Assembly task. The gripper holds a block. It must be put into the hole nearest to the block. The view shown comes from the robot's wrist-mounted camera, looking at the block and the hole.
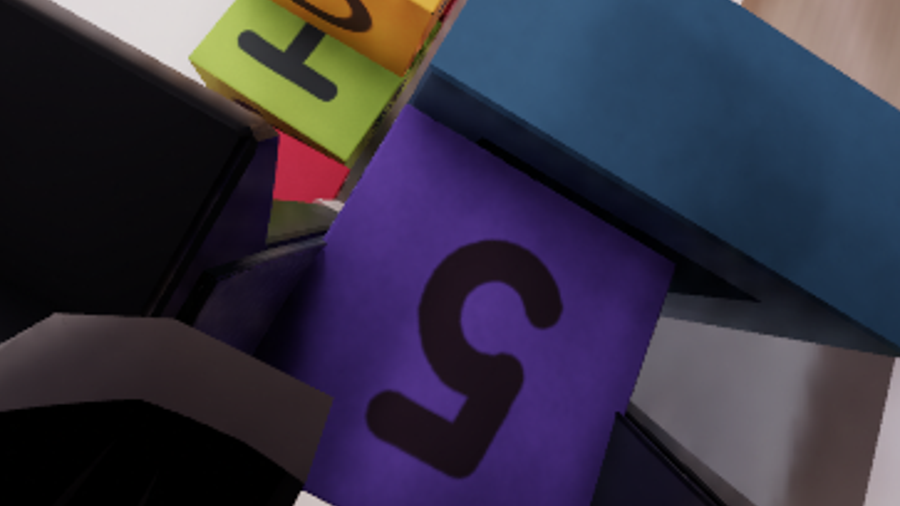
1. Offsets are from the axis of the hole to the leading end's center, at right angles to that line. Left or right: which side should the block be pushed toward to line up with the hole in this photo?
right

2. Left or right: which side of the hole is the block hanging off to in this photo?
left

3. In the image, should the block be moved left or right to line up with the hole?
Right

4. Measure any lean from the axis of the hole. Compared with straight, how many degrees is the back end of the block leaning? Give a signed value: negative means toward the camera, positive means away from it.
-4.2°

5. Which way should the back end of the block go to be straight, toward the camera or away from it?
Away from the camera, by 4.2°.

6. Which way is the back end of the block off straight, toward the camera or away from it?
Toward the camera, by 4.2°.
